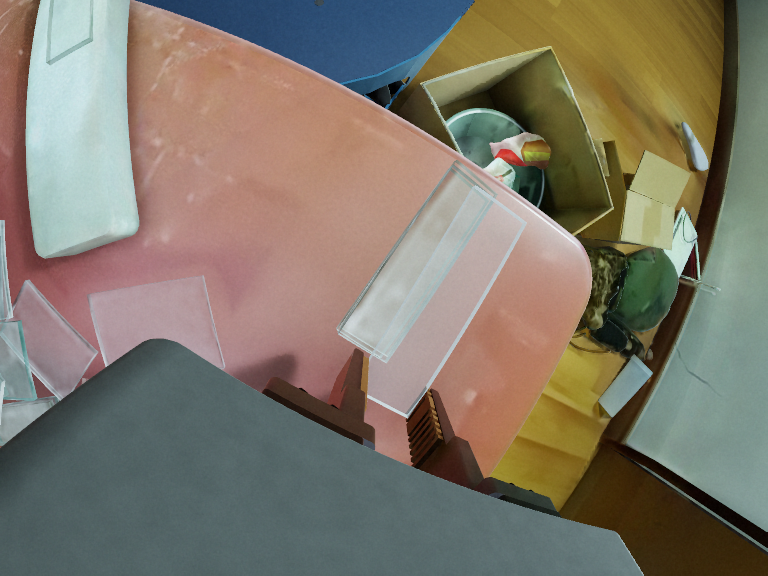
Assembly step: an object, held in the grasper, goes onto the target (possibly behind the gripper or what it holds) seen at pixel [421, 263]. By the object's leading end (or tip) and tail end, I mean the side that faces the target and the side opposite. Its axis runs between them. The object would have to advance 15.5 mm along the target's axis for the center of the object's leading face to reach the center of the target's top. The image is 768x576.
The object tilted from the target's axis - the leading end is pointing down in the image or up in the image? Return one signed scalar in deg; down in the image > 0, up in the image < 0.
1
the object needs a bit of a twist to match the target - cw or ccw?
cw
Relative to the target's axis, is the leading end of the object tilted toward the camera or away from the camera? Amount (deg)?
away, 7 degrees
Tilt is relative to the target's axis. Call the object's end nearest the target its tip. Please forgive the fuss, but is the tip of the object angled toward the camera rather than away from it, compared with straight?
No
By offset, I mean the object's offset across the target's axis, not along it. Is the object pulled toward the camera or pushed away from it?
pushed
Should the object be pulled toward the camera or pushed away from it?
pulled
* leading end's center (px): (441, 303)
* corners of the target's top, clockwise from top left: (454, 163), (496, 199), (386, 364), (337, 334)
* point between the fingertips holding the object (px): (388, 385)
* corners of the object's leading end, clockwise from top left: (472, 186), (522, 223), (406, 414), (351, 385)
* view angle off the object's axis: 17 degrees
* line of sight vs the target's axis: 19 degrees
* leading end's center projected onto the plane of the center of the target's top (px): (428, 297)
